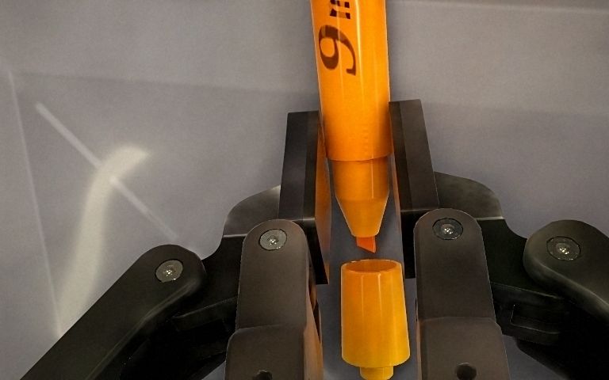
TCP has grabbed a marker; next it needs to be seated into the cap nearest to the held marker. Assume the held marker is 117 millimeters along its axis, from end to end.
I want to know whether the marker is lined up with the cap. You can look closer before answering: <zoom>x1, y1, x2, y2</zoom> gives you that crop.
<zoom>270, 140, 450, 320</zoom>
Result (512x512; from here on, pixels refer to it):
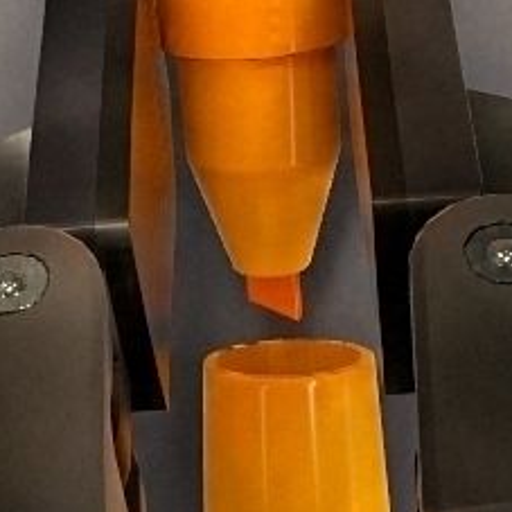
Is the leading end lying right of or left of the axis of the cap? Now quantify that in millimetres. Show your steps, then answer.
Leading end at (282, 317), cap at (288, 357)
Gap along the axis ≈ 4.2 mm
Pushed straight in, it lands at (284, 362)
Its miss has a component of 4.0 px left
Scale that way ≈ 10.81 px/mm
Offset = 4.0 / 10.81 = 0.4 mm
So: Left, 0.4 mm
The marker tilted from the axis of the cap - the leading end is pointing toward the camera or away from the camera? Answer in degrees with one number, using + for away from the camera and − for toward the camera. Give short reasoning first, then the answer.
If it were straight, the marker would be seen about 78° from end-on
It's seen about 69° from end-on
Its tail end leans 78 - 69 = 9° toward the camera, so its leading end points away from the camera
So: 9
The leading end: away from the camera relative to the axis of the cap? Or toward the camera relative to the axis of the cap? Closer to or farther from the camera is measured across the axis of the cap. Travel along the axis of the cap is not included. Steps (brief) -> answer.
Leading end at (282, 317), cap at (288, 357)
Gap along the axis ≈ 4.2 mm
Pushed straight in, it lands at (284, 362)
Its miss has a component of 4.9 px toward the camera
Scale that way ≈ 2.52 px/mm
Offset = 4.9 / 2.52 = 1.9 mm
So: Toward
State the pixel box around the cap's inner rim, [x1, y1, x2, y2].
[215, 341, 360, 375]
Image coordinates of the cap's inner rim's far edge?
(287, 341)
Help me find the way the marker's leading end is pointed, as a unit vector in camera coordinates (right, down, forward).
[0.10, 0.96, 0.25]
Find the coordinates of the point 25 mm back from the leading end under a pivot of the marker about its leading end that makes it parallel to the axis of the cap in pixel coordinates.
(267, 46)
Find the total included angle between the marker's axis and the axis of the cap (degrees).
9°
